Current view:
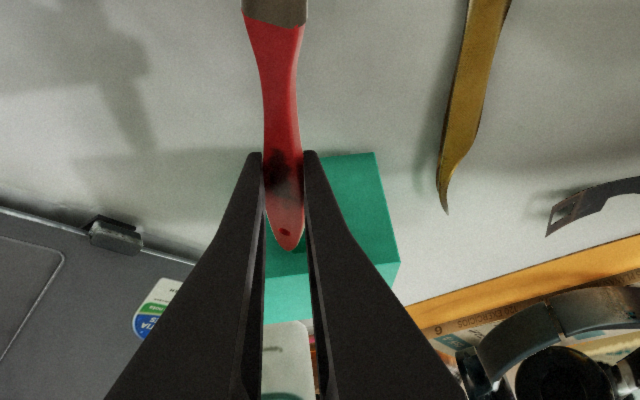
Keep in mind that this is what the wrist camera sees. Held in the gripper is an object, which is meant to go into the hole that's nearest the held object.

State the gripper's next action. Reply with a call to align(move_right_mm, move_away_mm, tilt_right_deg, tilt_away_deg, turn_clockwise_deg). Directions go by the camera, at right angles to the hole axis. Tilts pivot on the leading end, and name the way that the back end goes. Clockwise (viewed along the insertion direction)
align(7.0, 0.9, -1, 0, -29)
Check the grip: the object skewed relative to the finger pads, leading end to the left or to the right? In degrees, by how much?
0°
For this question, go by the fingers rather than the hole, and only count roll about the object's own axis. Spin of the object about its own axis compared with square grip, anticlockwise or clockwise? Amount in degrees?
clockwise, 24°
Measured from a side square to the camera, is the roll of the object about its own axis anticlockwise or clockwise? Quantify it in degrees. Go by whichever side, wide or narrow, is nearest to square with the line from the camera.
clockwise, 26°
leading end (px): [288, 245]
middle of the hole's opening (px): [309, 244]
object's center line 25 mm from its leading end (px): [286, 208]
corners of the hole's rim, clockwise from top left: [289, 239], [326, 235], [329, 249], [291, 254]
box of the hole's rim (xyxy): [289, 235, 329, 254]
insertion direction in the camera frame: [-0.01, 0.51, 0.86]
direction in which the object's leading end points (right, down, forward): [-0.02, 0.51, 0.86]
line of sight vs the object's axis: 26°
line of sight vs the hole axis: 26°
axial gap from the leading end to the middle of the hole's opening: 2.1 mm
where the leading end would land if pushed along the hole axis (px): [289, 248]
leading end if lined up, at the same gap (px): [309, 241]
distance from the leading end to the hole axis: 7.1 mm
